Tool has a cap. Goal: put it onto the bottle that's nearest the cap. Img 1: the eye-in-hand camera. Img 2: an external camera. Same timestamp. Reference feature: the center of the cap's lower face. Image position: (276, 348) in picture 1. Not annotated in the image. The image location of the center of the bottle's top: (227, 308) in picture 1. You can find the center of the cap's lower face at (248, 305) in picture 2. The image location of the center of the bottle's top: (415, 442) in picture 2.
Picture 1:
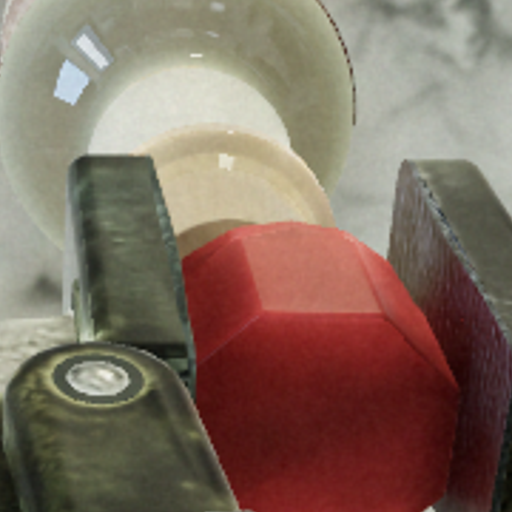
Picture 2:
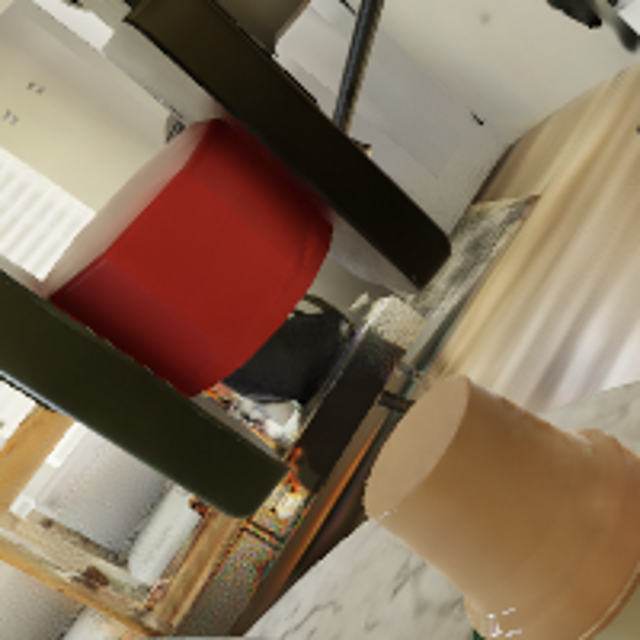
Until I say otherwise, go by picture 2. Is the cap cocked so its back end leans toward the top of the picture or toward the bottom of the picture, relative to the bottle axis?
Up
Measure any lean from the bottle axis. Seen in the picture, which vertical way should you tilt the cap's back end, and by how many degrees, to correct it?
Down, 4°
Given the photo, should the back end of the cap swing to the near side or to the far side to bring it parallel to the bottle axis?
Far side
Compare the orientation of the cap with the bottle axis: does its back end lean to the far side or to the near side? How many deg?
Near side, 11°
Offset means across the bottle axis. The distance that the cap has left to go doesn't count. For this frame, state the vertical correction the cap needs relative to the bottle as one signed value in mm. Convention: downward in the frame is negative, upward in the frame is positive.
-2 mm
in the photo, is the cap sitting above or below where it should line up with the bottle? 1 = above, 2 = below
1
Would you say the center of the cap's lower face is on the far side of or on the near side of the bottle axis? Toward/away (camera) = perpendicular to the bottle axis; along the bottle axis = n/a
Far side
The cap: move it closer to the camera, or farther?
Closer
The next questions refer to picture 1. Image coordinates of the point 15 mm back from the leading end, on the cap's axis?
(308, 446)
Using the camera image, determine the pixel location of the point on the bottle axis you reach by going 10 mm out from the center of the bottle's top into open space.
(236, 342)
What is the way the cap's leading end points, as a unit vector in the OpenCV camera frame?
[-0.07, -0.45, 0.89]
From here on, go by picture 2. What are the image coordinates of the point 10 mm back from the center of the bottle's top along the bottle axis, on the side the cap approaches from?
(338, 390)
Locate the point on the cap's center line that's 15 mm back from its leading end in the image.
(124, 205)
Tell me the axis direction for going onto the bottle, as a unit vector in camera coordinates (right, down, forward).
[0.74, 0.59, 0.34]
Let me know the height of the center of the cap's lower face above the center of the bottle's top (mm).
22 mm
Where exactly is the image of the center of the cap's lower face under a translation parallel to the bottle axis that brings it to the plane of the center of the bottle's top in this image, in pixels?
(416, 421)
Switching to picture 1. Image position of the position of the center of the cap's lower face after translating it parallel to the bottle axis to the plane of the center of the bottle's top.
(251, 271)
